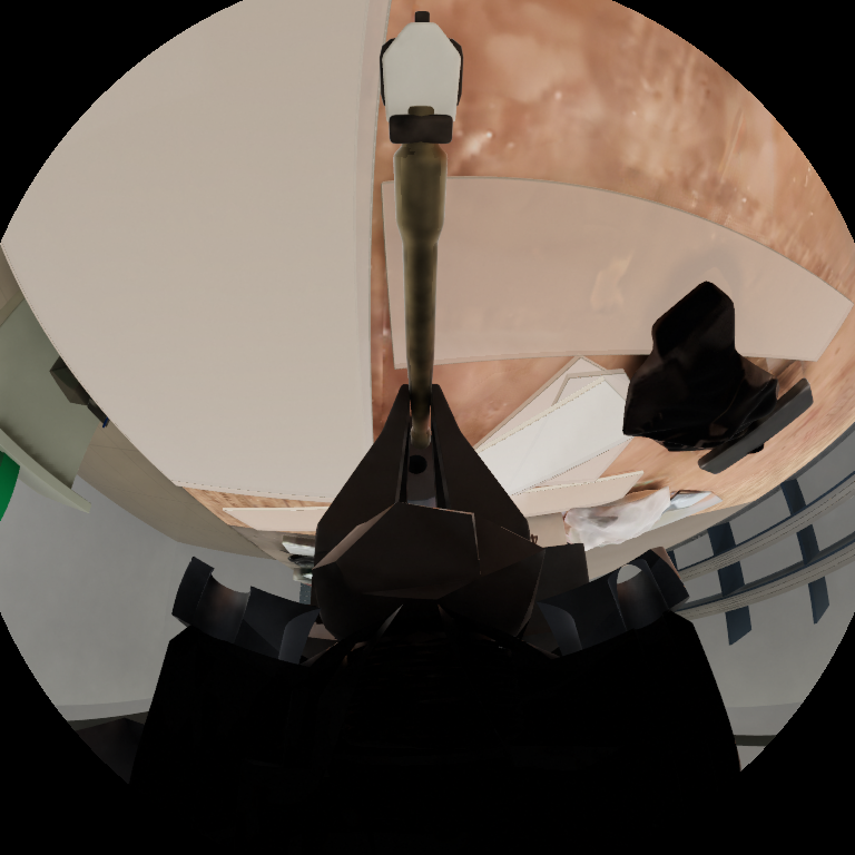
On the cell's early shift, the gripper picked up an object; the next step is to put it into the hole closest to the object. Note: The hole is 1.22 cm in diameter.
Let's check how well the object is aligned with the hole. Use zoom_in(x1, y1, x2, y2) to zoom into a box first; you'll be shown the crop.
zoom_in(360, 380, 480, 500)
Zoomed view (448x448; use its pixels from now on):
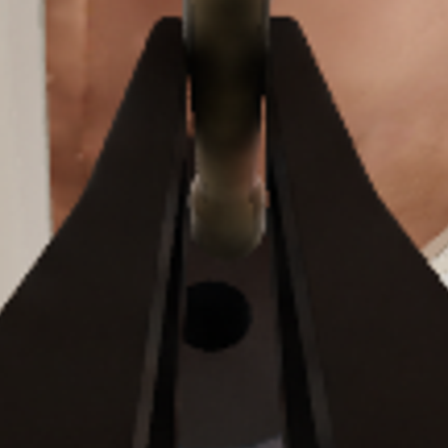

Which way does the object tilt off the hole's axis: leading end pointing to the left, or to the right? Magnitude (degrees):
Right, 0.7°

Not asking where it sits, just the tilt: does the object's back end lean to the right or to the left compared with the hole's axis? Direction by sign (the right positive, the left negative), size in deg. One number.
-0.7

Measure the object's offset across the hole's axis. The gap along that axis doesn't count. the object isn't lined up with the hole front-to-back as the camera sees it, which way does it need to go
forward, toward the camera

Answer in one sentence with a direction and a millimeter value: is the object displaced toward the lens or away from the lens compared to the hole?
It is displaced 2.6 mm away from the lens.

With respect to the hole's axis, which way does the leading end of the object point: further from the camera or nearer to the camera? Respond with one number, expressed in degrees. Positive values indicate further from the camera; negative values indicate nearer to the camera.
4.2
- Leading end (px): (227, 230)
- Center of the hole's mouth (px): (211, 315)
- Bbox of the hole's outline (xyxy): [170, 280, 252, 351]
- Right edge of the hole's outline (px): (252, 315)
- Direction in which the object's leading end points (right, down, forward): [-0.02, 0.51, 0.86]
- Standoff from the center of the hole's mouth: 20.0 mm
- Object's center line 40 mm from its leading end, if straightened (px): (231, 38)
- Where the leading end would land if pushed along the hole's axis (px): (226, 300)
